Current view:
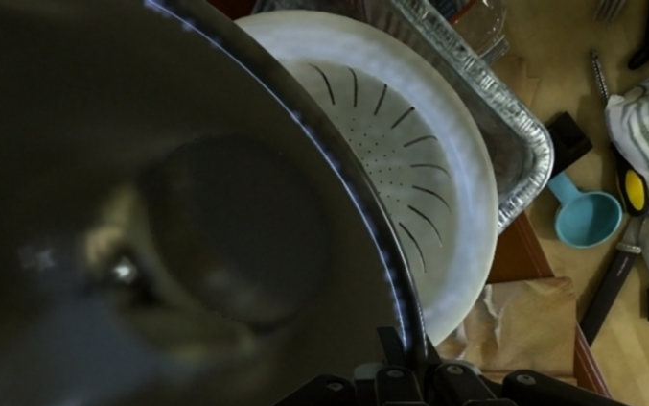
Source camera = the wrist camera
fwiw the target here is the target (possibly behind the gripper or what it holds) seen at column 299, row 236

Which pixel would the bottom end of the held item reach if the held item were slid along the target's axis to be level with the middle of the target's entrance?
(254, 221)
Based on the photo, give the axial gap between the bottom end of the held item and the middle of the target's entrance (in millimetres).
31 mm
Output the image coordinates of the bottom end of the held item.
(236, 237)
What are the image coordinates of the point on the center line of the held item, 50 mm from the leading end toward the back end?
(199, 266)
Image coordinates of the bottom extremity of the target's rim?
(305, 370)
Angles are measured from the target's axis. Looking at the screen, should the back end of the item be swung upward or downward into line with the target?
downward
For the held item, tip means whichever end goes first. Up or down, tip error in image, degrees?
Down 4°
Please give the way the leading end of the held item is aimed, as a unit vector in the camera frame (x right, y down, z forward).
[0.23, -0.46, 0.85]
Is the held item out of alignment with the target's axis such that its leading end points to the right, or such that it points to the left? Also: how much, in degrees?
0 degrees
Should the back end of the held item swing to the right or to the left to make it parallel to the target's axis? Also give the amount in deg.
0 degrees
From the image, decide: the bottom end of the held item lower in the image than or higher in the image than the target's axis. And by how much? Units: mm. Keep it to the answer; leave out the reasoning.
Higher, 9 mm
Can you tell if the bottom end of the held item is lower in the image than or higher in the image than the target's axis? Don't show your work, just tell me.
Higher
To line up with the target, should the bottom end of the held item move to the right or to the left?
Right
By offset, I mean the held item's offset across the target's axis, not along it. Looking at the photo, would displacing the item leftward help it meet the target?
No
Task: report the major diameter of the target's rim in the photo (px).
362 px
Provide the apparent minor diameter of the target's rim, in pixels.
320 px
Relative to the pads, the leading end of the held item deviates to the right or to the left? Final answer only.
Right
